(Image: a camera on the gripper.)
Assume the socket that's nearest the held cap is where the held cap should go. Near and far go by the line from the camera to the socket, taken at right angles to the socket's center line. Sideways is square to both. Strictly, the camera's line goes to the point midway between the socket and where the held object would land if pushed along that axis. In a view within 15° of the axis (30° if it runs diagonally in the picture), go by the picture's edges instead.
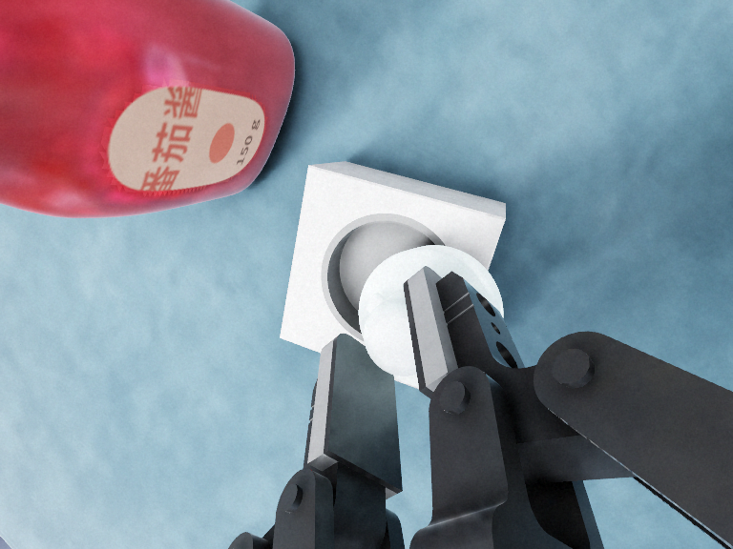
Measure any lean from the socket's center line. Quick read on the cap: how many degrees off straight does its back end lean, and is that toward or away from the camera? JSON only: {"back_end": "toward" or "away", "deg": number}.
{"back_end": "toward", "deg": 2.8}

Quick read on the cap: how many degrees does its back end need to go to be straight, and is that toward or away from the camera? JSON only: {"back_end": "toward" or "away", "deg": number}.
{"back_end": "away", "deg": 2.8}

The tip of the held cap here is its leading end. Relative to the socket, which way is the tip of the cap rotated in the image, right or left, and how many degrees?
Right, 10.4 degrees

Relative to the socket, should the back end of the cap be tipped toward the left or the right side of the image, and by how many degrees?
Toward the right side, 10.4 degrees
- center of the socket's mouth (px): (386, 284)
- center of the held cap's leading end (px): (435, 310)
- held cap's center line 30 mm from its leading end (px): (403, 334)
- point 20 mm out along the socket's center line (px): (369, 303)
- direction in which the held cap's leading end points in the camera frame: [0.42, -0.14, 0.90]
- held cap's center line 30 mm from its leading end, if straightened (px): (418, 351)
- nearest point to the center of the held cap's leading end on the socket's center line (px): (382, 289)
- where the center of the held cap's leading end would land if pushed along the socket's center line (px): (438, 303)
